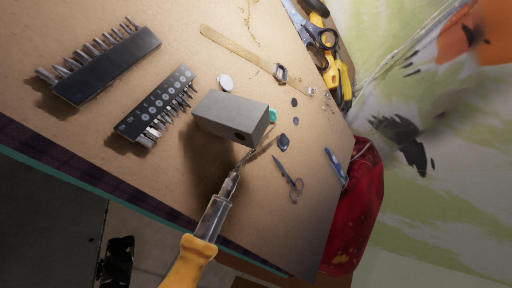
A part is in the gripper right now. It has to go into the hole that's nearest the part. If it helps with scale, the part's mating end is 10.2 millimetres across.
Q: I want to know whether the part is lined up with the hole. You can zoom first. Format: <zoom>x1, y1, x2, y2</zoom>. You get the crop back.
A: <zoom>180, 110, 290, 220</zoom>
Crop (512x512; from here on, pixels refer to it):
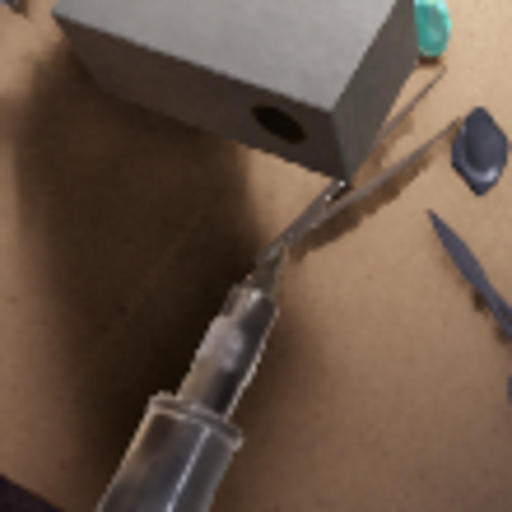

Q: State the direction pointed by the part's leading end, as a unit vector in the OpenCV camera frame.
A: [0.37, -0.79, 0.50]

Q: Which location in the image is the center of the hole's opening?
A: (278, 124)

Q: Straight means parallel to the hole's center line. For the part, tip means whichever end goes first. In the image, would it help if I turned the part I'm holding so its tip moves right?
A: Yes

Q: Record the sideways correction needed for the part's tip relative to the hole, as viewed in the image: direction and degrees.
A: Right, 3°

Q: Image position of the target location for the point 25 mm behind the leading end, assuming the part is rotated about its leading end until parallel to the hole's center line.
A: (223, 346)

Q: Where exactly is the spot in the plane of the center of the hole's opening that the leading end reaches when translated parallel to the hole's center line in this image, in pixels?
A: (318, 181)

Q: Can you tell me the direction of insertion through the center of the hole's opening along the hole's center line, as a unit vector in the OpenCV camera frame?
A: [0.44, -0.79, 0.41]

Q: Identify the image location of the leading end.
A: (285, 238)

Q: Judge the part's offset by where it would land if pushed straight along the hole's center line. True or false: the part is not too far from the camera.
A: False

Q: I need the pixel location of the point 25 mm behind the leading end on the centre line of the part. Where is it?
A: (231, 348)

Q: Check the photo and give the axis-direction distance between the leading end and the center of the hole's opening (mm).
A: 15
